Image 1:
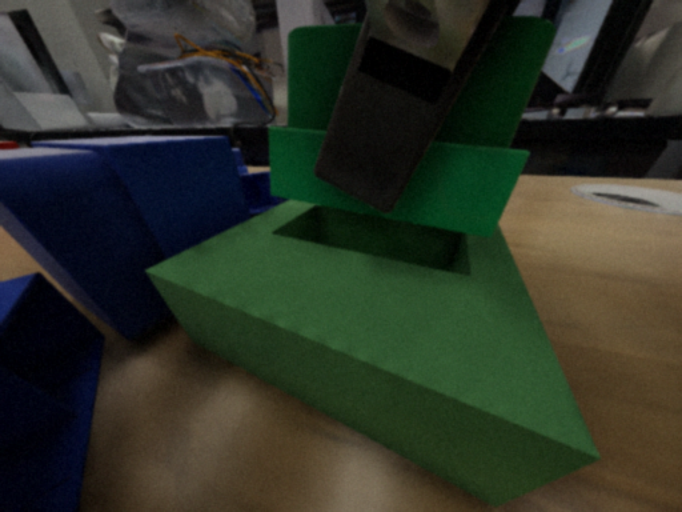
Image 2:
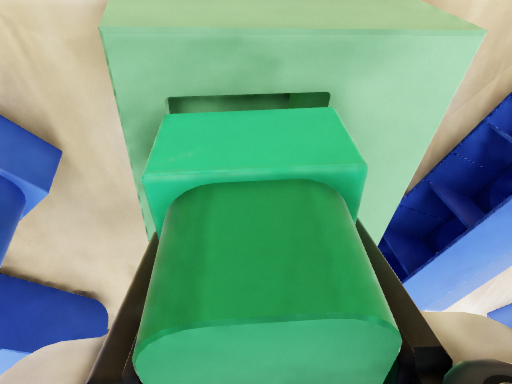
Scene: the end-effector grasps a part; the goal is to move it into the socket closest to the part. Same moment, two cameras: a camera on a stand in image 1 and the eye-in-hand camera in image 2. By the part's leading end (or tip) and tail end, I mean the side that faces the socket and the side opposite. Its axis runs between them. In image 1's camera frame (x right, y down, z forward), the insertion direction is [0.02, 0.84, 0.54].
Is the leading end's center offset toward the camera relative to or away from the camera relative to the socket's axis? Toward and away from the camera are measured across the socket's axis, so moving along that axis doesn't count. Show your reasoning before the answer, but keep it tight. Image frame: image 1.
Image 1: leading end at [375, 204], socket at [369, 229]
Image 2: leading end at [254, 233], socket at [244, 210]
Let g be the gap along the axis, d the offset away from image 1's camera, and s the offset to the right in image 1
s ≈ 1.8 mm
In image 1 it looks 8.5 mm out along the axis: 0.9 g + 0.43 d - 0.01 s = 8.5
In image 2 it looks 0.8 mm across the axis (right is positive): -1.0 d - 0.05 s = 0.8
Solving: g = 9.9 mm, d = -0.9 mm
So: Toward
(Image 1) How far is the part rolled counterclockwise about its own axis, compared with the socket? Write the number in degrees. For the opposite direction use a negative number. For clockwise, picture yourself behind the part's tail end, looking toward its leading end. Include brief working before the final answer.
Across its leading end, its midline runs from [295, 190] to [476, 223]
Matched to the socket, that would run from [298, 189] to [478, 225]
So it's rolled about 5° counterclockwise
So: +5
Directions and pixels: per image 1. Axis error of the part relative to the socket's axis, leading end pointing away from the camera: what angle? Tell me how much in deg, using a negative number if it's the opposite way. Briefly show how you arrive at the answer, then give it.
If it were straight, the part would be seen about 71° from end-on
It's seen about 79° from end-on
Its tail end leans 79 - 71 = 8° away from the camera, so its leading end points toward the camera
So: -8
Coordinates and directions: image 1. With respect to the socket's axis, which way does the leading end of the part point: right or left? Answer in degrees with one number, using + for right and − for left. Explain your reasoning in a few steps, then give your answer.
Leading end at [375, 204]
10 mm back along its center line: [381, 173]
If it were straight, that would be at [378, 174]
The difference has a component of 3.5 px right
At about 3.17 px/mm, that's 3.5 / 3.17 = 1.1 mm
Its tail end leans asin(1.1 / 10) = 6° that way, so its leading end points left
So: -6
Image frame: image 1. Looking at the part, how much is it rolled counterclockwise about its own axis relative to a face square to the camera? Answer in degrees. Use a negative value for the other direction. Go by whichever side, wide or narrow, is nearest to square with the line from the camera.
-9
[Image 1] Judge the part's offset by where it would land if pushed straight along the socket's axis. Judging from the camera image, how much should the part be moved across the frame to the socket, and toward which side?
1.8 mm toward the left
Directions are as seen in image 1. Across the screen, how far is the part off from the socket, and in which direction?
1.8 mm to the right
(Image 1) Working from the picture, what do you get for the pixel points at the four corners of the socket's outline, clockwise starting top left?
[269, 233], [316, 204], [465, 225], [471, 276]
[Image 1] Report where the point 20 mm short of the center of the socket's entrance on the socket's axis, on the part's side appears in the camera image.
[372, 172]
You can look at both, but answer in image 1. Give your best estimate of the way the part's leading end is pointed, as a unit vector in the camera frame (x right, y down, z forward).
[-0.11, 0.89, 0.44]
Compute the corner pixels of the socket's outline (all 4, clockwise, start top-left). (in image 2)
[163, 97], [331, 91], [288, 272], [187, 287]
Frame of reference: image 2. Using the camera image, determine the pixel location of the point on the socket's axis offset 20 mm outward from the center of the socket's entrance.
[261, 275]
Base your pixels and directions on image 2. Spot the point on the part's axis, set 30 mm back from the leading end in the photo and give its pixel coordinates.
[263, 363]
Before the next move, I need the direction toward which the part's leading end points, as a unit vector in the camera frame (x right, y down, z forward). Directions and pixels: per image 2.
[-0.06, -0.62, 0.78]
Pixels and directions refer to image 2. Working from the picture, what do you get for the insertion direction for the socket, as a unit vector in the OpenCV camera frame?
[-0.22, -0.67, 0.71]
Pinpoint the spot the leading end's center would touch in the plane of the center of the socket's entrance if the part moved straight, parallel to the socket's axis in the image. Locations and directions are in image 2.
[246, 205]
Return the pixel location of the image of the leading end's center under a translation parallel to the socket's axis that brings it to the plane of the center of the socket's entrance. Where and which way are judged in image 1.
[373, 230]
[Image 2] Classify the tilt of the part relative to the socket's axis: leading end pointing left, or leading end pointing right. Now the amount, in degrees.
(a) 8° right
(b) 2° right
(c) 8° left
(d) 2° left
a
